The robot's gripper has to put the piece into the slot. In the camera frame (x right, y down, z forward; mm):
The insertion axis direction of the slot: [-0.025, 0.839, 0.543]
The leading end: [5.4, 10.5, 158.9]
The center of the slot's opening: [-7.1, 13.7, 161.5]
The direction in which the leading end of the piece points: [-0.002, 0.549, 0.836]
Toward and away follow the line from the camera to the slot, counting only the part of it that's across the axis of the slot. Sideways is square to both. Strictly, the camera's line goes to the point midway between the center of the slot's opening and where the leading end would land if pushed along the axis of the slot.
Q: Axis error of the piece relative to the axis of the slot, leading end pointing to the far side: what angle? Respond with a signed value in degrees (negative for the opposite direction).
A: 24

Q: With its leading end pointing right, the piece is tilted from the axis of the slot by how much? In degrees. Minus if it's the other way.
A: 1

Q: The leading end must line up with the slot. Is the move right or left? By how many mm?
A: left, 12.4 mm
